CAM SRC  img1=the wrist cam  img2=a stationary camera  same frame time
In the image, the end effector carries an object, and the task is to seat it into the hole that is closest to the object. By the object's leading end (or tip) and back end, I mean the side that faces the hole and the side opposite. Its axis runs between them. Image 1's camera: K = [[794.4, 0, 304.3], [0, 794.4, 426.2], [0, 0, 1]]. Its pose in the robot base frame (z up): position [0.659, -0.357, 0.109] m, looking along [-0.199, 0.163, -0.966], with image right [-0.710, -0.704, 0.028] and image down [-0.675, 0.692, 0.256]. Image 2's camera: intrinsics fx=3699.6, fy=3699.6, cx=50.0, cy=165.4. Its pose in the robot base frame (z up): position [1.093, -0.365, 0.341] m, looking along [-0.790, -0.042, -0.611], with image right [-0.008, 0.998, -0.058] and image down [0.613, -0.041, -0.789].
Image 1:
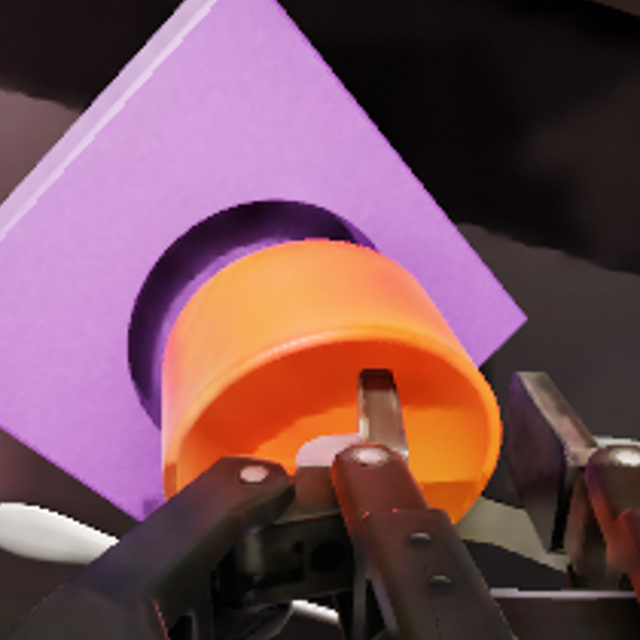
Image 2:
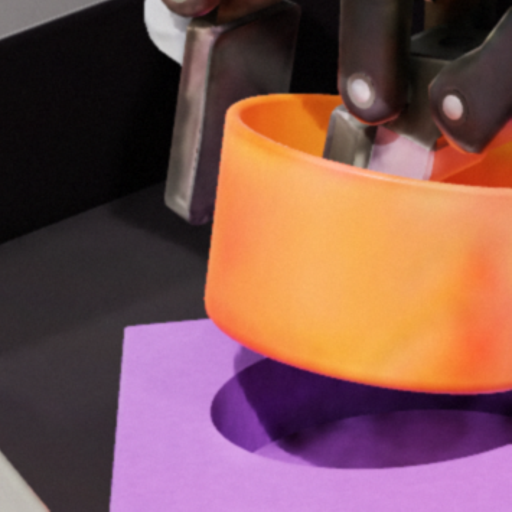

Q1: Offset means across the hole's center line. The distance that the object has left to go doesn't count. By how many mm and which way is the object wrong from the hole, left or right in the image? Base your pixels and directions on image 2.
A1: 2.3 mm left
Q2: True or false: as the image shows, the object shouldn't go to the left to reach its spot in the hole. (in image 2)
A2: True
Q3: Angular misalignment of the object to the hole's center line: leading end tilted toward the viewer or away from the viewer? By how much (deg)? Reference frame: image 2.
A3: Toward, 6°
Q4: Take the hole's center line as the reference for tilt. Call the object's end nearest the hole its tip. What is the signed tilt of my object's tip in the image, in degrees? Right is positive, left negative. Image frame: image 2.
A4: -15°
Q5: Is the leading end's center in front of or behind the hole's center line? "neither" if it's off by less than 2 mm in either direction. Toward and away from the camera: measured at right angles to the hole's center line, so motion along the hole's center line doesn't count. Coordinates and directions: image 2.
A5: Behind
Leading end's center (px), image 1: (302, 361)
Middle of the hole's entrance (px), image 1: (271, 344)
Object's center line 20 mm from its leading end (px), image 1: (321, 423)
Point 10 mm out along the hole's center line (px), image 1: (284, 360)
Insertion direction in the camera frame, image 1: [-0.31, -0.42, 0.85]
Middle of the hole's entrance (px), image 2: (394, 394)
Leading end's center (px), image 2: (375, 342)
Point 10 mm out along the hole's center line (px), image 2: (388, 337)
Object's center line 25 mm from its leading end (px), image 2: (401, 195)
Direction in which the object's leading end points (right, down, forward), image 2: [-0.15, 0.96, 0.23]
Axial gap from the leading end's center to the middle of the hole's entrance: 7.6 mm
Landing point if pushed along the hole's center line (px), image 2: (379, 386)
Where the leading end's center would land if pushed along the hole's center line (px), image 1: (291, 348)
